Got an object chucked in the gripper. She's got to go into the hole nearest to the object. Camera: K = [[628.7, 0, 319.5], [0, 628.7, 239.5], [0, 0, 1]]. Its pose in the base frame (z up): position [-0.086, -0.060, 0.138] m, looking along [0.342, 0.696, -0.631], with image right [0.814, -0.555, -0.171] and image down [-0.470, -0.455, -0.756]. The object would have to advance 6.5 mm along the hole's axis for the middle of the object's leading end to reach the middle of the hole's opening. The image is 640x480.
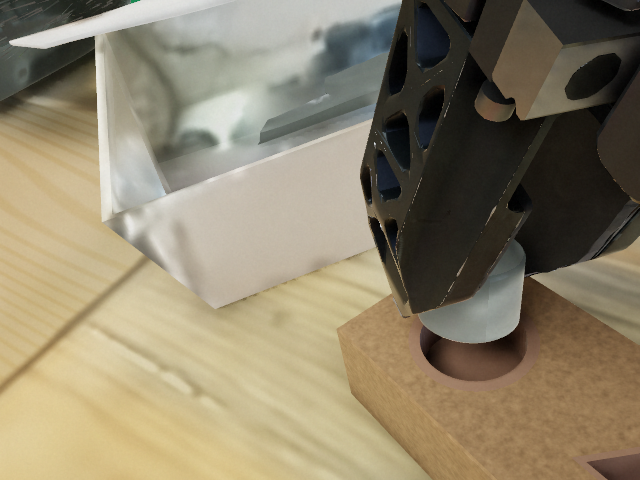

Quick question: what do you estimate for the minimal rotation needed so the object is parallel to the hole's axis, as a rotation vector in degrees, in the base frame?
[6, -11, 0]
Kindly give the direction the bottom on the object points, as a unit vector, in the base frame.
[-0.19, -0.10, -0.98]
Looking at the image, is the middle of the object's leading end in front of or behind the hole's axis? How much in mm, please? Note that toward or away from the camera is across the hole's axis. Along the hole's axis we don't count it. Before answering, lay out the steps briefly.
Bottom at (467, 313), hole at (472, 338)
Gap along the axis ≈ 6.5 mm
Pushed straight in, it lands at (468, 333)
Its miss has a component of 5.2 px away from the viewer
Scale that way ≈ 3.4 px/mm
Offset = 5.2 / 3.4 = 1.5 mm
Answer: 1.5 mm behind
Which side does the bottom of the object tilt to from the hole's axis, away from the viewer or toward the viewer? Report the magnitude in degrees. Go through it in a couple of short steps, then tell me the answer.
Bottom at (467, 313)
10 mm back along its center line: (469, 275)
If it were straight, that would be at (466, 281)
The difference has a component of 6.7 px away from the viewer
At about 3.31 px/mm, that's 6.7 / 3.31 = 2.0 mm
Its rear end leans asin(2.0 / 10) = 12° that way, so its bottom points toward the viewer
Answer: 12° toward
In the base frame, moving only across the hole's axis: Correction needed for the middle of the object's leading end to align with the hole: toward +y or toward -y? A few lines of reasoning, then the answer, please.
Move to the right ≈ 0.9 mm, along [0.73, -0.69, 0.00]
Move away from the viewer ≈ -1.5 mm, along [0.69, 0.73, 0.00]
y: 0.9 × -0.69 + -1.5 × 0.73 = -1.7 mm
Answer: -y
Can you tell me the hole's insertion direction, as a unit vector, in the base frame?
[0.00, 0.00, -1.00]
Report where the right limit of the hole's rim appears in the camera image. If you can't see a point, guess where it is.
(527, 338)
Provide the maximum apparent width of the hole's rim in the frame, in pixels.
108
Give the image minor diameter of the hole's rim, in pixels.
81
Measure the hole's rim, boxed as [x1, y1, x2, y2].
[420, 300, 527, 381]
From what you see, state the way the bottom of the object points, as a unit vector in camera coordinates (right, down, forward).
[0.07, 0.87, 0.48]
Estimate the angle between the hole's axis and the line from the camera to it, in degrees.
41
